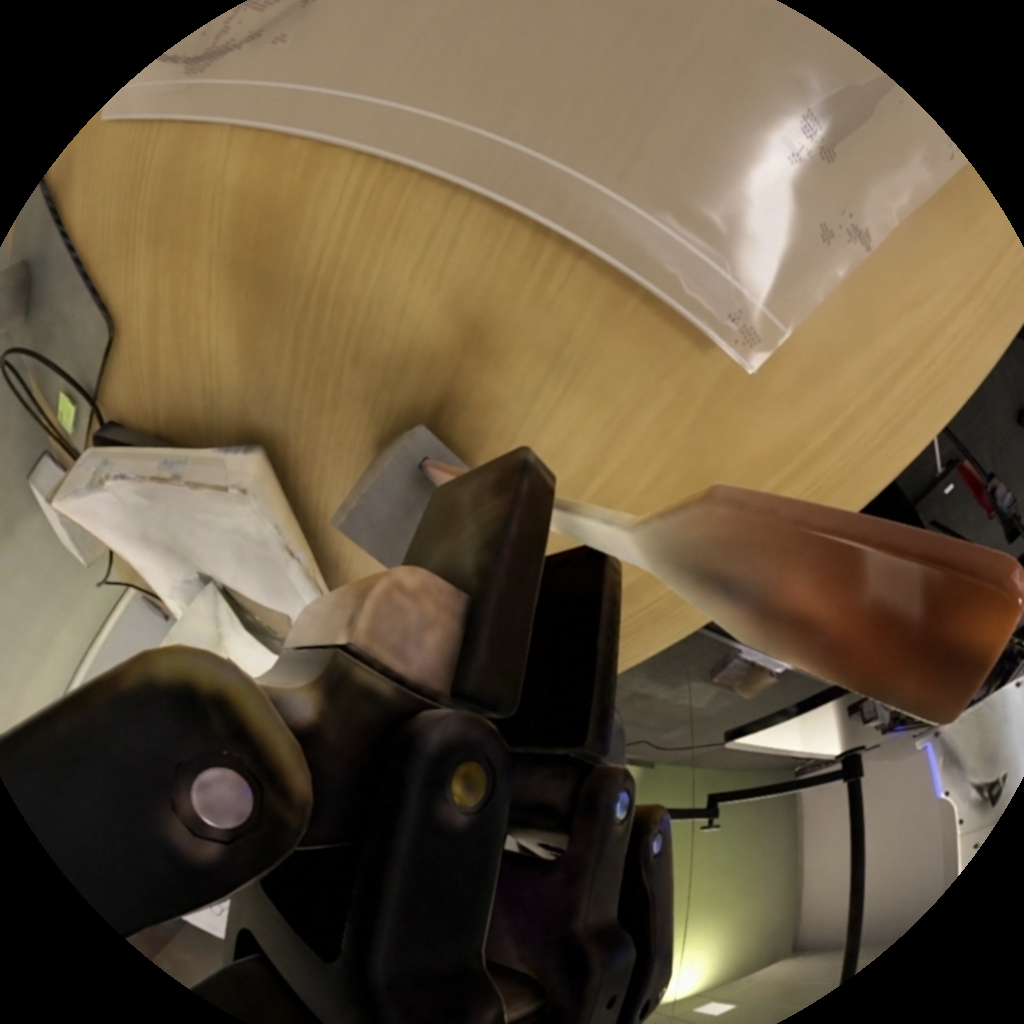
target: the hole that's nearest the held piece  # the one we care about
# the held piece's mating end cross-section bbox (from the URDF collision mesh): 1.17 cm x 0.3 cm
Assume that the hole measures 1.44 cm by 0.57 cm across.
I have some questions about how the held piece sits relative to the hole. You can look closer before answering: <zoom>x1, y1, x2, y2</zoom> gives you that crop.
<zoom>380, 440, 480, 540</zoom>
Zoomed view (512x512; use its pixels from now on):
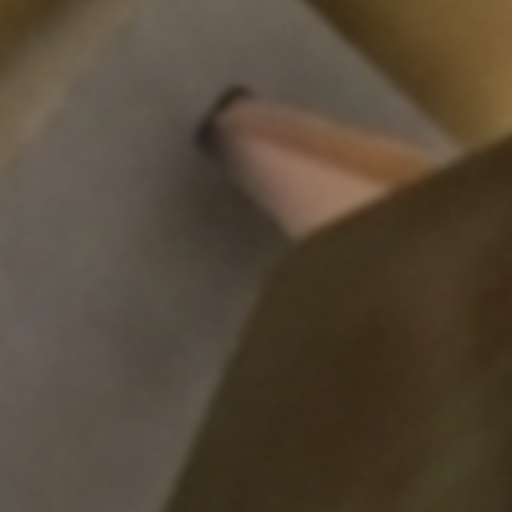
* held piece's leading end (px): [267, 170]
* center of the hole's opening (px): [283, 173]
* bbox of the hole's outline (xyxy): [187, 79, 376, 267]
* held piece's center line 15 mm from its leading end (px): [329, 190]
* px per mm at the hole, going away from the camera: 12.9
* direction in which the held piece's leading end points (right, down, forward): [-0.45, -0.18, 0.88]
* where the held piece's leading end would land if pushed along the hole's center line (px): [251, 172]
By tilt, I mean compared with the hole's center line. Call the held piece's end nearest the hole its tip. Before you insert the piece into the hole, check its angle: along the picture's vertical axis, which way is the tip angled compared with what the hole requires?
Up
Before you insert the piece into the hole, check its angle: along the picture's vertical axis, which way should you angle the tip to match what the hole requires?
Down
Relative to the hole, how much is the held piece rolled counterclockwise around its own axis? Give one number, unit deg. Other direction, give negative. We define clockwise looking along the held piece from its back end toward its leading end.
-11
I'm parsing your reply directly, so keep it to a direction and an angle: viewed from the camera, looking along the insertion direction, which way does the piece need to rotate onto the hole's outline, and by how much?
counterclockwise 11°
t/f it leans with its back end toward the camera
true
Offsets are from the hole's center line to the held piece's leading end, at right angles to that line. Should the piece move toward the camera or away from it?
away
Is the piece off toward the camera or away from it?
toward
